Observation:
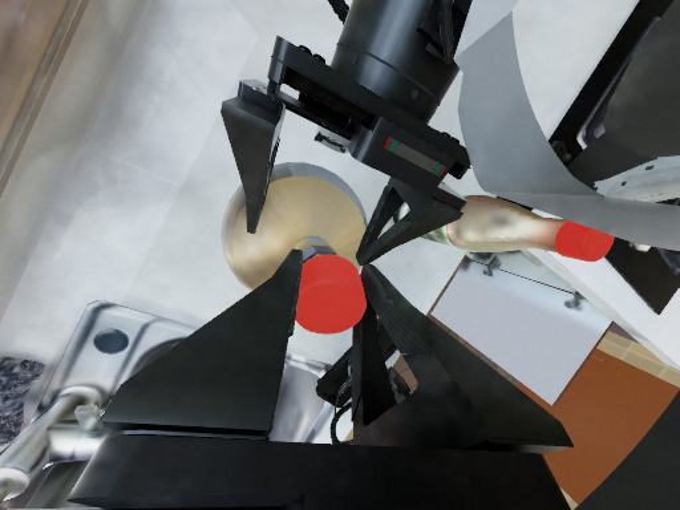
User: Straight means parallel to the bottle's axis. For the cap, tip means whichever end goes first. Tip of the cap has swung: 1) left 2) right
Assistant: 2
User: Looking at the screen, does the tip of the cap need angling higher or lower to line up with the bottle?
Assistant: Lower
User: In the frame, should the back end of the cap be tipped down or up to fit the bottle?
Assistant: up
